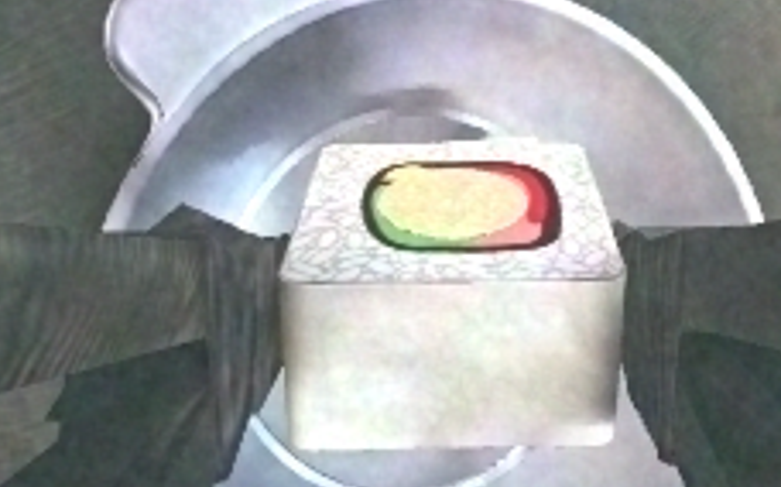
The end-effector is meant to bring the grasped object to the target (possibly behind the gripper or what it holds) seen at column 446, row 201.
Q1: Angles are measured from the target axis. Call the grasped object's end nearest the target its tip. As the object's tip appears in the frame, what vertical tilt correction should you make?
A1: Tip tilted down

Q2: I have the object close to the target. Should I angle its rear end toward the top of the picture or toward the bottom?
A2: Top

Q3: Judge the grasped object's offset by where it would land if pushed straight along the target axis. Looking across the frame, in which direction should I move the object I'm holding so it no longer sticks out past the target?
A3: To the right.

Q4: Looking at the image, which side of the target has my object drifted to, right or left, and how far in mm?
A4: Left, 1.3 mm

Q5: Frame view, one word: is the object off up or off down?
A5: down

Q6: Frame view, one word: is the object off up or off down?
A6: down

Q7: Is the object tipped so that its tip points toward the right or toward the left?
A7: Its tip points toward the right.
